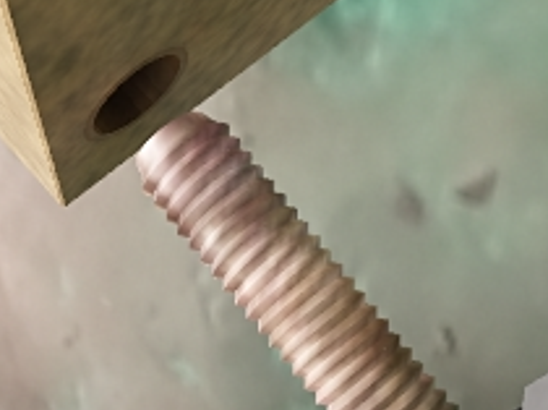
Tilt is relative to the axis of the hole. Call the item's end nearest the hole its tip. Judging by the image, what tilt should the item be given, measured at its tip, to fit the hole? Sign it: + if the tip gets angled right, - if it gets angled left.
-2°
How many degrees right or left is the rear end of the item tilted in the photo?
2° left.
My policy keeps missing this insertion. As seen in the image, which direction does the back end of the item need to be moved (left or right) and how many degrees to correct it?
Right, 2 degrees
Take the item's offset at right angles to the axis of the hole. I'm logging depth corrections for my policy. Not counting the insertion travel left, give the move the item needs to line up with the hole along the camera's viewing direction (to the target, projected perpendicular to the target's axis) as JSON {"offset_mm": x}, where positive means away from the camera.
{"offset_mm": 3.1}
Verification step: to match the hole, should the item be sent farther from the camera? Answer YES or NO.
YES
